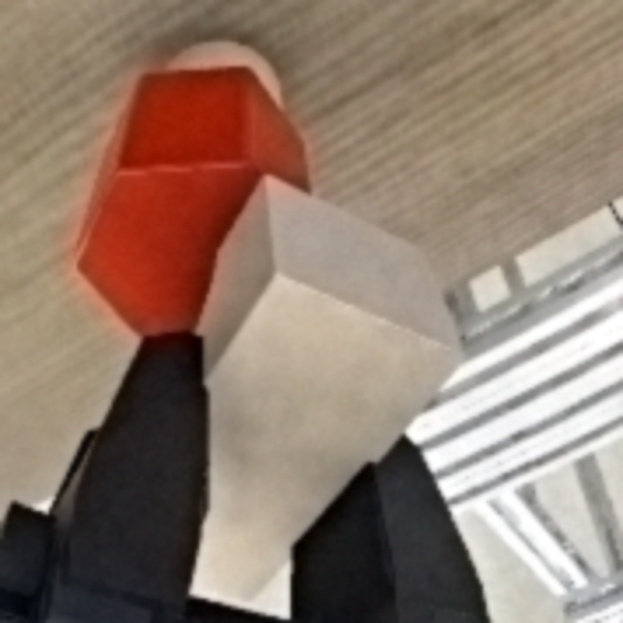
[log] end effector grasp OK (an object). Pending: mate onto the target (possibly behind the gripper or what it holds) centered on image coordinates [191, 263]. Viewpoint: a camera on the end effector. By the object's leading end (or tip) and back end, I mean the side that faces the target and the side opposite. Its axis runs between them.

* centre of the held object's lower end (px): [252, 353]
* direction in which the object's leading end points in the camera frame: [-0.05, -0.54, 0.84]
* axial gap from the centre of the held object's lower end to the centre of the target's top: 0.012 m
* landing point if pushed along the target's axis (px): [252, 309]
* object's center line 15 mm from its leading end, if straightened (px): [253, 418]
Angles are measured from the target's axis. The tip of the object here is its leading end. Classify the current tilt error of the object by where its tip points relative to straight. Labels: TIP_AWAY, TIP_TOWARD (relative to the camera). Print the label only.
TIP_AWAY
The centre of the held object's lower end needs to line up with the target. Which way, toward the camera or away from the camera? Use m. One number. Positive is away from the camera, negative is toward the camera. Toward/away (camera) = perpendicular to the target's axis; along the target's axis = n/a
-0.010
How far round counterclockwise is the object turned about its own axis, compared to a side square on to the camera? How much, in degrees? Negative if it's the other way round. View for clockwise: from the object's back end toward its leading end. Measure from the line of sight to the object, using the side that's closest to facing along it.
-30
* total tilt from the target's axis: 5 degrees
